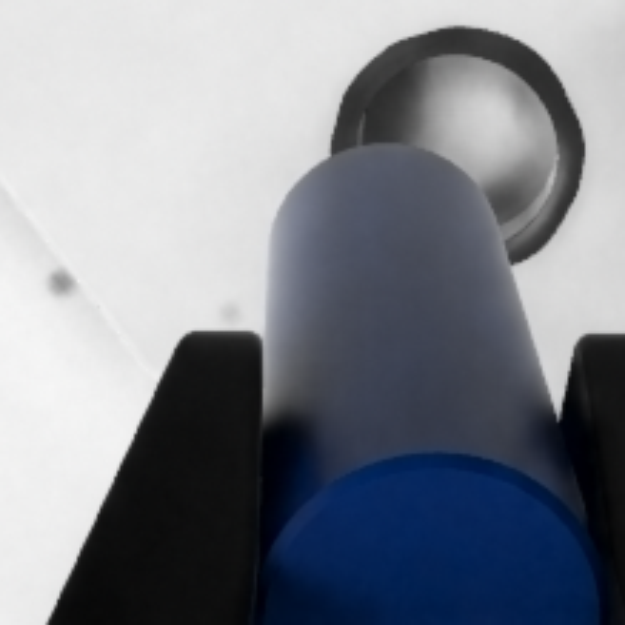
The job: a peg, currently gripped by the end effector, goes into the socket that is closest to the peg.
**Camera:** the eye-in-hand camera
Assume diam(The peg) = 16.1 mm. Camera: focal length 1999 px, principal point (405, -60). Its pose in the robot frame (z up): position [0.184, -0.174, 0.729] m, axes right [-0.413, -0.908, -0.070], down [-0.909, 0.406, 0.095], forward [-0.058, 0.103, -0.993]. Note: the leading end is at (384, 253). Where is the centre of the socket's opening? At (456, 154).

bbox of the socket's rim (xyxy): [355, 55, 556, 253]
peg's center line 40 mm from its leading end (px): (419, 527)
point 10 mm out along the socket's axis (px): (450, 180)
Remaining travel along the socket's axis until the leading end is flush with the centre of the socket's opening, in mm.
Can't tell exactly when looking along the axis: probably 21 to 39 mm. A look from the side would help.
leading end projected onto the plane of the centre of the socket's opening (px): (414, 160)
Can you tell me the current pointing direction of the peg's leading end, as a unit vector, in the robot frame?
[0.13, 0.08, -0.99]
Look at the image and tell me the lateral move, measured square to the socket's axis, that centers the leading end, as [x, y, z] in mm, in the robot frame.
[-1.0, -3.4, 0.0]
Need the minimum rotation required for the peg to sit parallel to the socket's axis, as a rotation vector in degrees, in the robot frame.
[-4, 8, 0]
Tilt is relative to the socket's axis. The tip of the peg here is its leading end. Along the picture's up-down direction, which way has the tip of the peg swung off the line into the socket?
Upward
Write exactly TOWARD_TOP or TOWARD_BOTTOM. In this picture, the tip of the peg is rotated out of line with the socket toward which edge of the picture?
TOWARD_TOP
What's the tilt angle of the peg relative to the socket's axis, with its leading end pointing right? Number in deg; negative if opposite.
-7
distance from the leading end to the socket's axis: 4 mm
